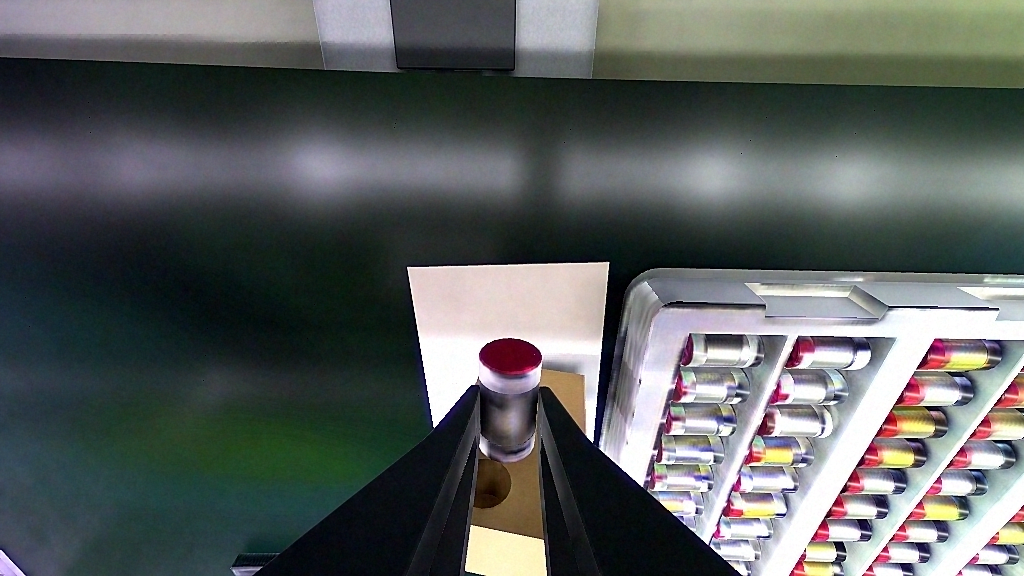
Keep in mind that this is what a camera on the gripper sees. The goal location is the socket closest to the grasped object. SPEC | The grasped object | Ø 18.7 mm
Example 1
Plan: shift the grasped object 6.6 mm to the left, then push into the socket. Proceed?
No. Swing the grasped object's back end 2.6° toward the viewer, pivoting on its leading end. Then make that move, and guide it straight in.
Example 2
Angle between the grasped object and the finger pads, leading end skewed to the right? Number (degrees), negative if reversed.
-1.6
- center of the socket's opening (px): (484, 481)
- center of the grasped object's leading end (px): (506, 440)
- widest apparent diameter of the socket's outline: 54 px
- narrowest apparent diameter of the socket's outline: 49 px
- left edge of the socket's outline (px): (456, 480)
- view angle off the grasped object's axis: 44.4°
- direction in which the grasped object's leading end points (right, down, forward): [-0.05, 0.92, 0.39]
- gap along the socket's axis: 21.2 mm
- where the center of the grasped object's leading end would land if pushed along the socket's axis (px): (502, 483)
